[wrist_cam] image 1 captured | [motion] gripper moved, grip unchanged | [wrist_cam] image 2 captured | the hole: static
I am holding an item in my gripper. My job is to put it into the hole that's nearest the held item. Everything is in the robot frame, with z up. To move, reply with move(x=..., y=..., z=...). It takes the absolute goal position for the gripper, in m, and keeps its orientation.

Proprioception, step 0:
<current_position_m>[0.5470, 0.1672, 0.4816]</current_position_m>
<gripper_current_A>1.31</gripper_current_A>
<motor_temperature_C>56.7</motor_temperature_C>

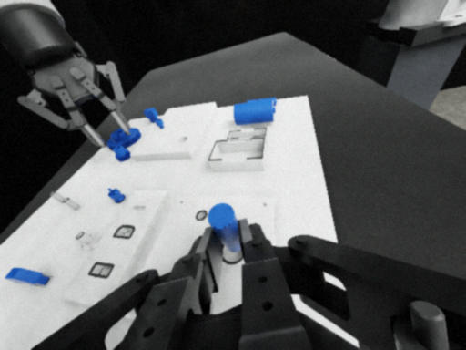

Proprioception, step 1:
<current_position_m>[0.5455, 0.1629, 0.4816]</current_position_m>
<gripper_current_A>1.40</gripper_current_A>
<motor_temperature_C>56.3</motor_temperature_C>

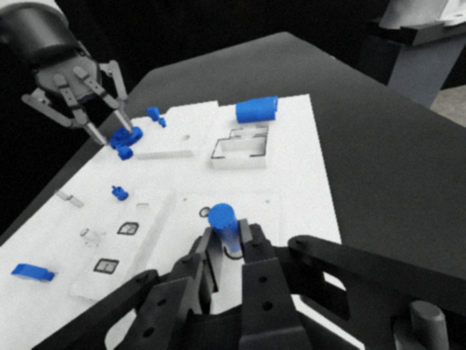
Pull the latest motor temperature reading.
56.3 C

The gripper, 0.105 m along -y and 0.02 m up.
move(x=0.5455, y=0.0579, z=0.5016)

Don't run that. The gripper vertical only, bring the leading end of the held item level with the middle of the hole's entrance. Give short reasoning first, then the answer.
Now at [0.5455, 0.1629, 0.4816]
Move by [0.0000, 0.0000, -0.0093]
x: 0.5455 + 0.0000 = 0.5455
y: 0.1629 + 0.0000 = 0.1629
z: 0.4816 - 0.0093 = 0.4723
Answer: move(x=0.5455, y=0.1629, z=0.4723)

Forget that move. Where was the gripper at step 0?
[0.5470, 0.1672, 0.4816]

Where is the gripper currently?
[0.5455, 0.1629, 0.4816]
